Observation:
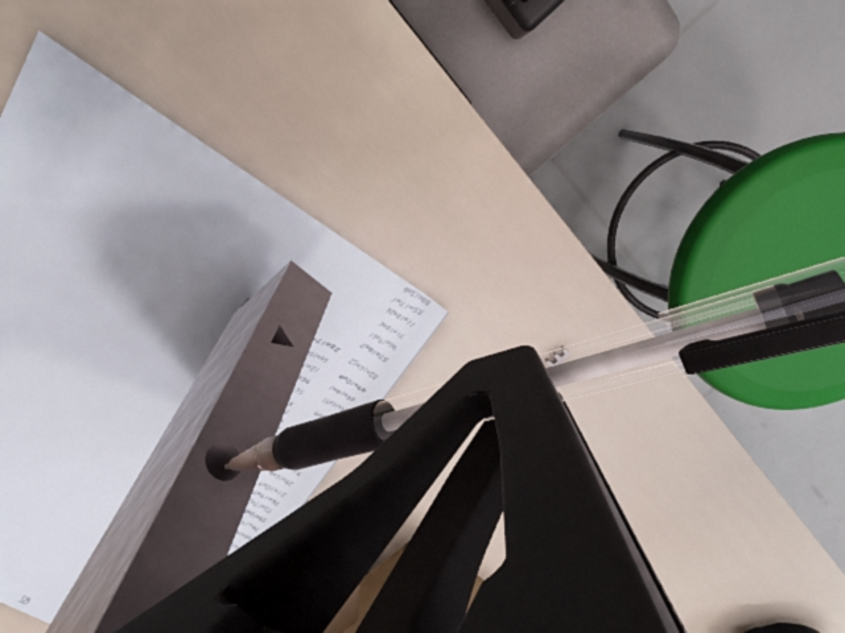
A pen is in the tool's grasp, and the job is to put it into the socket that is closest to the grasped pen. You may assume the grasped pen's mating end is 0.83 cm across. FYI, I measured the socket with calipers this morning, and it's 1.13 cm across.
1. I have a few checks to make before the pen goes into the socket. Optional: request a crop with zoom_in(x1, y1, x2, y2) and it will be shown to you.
zoom_in(110, 370, 300, 560)
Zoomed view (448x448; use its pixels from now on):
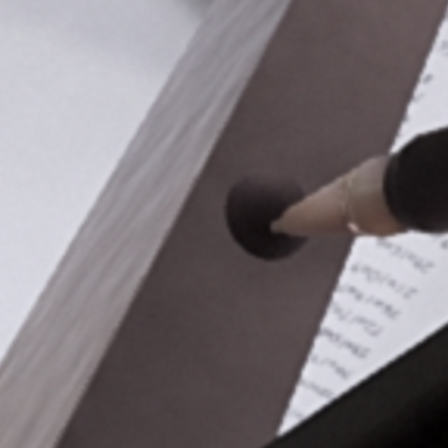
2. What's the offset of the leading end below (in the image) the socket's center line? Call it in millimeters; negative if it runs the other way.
1.5
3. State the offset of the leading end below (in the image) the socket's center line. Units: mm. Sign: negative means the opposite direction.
1.5
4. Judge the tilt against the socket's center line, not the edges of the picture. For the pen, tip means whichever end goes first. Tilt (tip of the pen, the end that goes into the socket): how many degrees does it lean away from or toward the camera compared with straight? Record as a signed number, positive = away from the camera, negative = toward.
-3°
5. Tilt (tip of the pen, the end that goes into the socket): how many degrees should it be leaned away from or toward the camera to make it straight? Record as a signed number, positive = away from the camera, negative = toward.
3°
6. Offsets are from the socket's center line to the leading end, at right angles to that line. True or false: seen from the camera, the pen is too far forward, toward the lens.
True
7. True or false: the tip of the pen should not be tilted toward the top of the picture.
True
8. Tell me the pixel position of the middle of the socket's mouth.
[269, 214]
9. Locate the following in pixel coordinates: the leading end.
[273, 227]
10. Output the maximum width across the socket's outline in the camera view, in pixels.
94 px
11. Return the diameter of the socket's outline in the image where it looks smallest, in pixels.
84 px
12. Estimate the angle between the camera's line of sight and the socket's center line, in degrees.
35°
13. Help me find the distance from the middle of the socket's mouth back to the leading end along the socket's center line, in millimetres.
10.0 mm
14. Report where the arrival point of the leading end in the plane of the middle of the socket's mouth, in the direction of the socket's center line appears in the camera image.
[228, 257]
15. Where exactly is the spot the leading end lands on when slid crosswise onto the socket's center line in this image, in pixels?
[313, 184]
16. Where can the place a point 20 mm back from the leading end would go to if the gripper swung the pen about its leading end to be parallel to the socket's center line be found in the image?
[372, 160]
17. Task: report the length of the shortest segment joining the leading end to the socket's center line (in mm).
7.7 mm
